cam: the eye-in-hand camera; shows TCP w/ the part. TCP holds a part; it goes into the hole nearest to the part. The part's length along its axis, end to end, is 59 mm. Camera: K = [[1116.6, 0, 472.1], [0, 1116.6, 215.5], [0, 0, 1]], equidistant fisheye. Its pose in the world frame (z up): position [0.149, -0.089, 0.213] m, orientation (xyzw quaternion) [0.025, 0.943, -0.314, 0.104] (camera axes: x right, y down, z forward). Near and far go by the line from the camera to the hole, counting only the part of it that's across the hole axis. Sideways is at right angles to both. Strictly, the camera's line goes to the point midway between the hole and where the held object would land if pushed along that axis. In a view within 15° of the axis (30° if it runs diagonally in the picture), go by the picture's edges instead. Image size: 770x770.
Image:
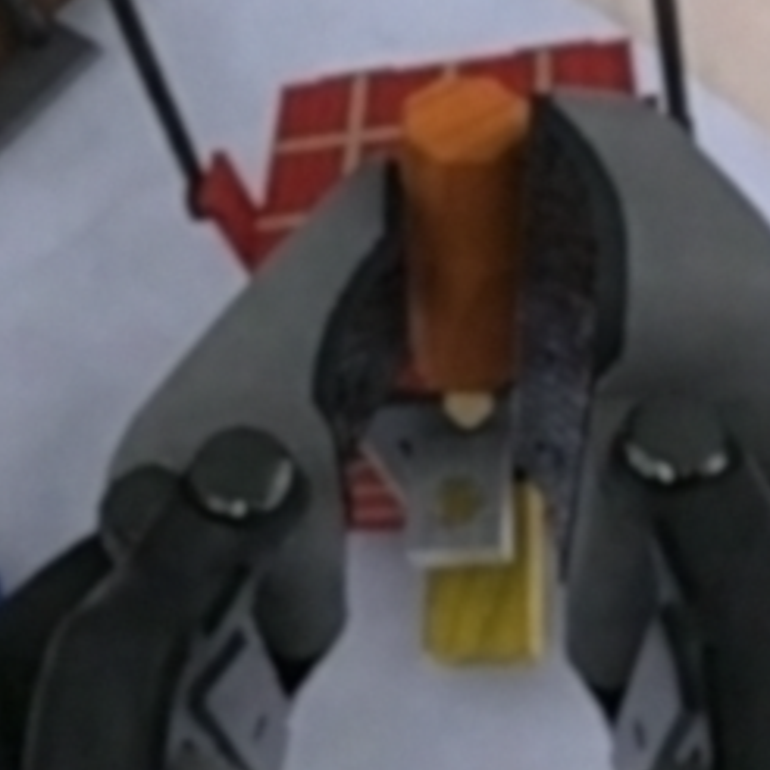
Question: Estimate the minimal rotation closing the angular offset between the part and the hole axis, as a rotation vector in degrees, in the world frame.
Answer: [-5, 12, 0]
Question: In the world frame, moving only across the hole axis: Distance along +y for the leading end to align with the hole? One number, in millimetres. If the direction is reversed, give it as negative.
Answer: 3
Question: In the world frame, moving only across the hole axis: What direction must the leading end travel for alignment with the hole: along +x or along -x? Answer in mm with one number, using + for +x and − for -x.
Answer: 7
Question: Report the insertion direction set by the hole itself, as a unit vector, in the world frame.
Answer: [0.00, 0.00, -1.00]
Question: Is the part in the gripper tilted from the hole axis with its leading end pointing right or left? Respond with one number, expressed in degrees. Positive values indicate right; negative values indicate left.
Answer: -13
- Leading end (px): [468, 416]
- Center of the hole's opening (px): [454, 498]
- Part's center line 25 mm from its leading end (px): [467, 312]
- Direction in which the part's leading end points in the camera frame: [0.00, 0.66, 0.75]
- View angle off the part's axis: 31 degrees
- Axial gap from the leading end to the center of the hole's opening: 23 mm
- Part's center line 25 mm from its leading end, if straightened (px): [425, 328]
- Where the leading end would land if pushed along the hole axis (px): [498, 477]
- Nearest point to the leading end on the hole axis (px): [418, 439]
